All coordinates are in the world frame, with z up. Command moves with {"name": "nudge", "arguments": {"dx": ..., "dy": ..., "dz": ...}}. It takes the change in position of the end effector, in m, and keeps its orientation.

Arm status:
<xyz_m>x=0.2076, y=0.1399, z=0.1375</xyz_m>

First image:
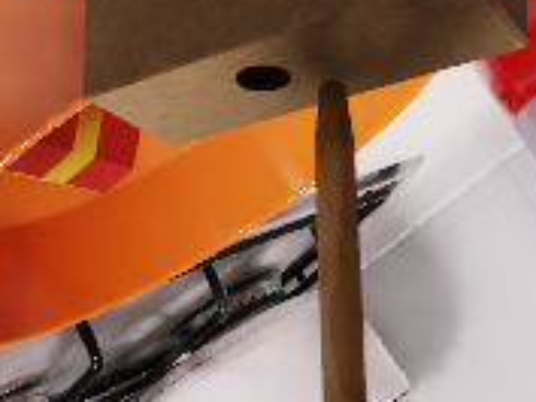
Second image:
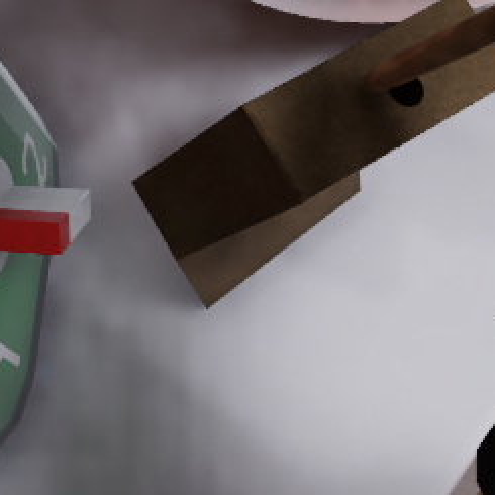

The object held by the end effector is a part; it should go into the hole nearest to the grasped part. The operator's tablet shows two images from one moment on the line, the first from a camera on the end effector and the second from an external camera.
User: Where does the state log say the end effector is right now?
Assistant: x=0.2076, y=0.1399, z=0.1375
